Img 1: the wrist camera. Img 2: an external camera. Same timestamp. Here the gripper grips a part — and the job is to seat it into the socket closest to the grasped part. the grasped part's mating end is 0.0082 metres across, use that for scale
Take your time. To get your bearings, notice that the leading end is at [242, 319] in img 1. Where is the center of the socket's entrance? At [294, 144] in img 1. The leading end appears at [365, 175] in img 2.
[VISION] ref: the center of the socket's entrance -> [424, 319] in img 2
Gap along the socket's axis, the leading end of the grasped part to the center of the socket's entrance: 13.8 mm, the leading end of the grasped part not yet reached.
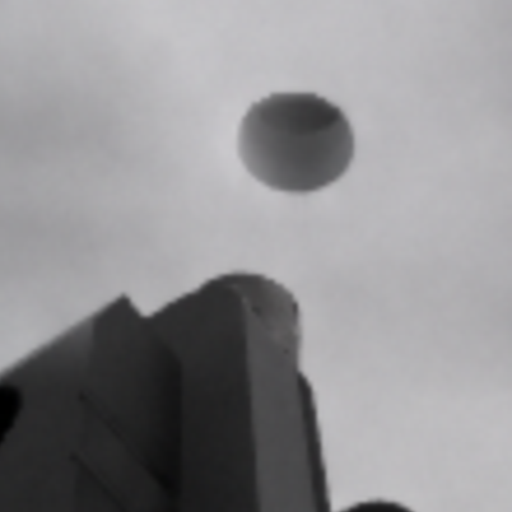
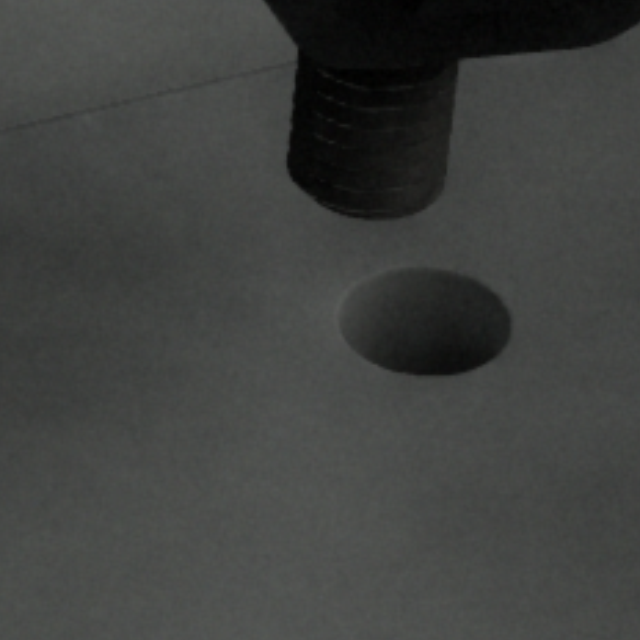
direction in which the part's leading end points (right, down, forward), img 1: [0.08, -0.42, 0.90]
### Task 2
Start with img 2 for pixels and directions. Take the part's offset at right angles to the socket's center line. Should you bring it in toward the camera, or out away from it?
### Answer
Out away from it
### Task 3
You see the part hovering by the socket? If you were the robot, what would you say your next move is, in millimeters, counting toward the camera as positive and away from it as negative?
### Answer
-5.8 mm
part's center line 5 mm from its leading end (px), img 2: [374, 96]
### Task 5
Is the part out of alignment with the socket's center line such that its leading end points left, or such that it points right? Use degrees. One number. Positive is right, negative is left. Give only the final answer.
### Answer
-1.5
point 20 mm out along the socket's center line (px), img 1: [280, 307]
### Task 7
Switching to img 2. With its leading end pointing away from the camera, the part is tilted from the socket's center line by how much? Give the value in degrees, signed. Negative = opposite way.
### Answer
-1.6
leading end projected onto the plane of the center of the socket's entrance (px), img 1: [256, 208]
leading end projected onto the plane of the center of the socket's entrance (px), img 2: [350, 384]
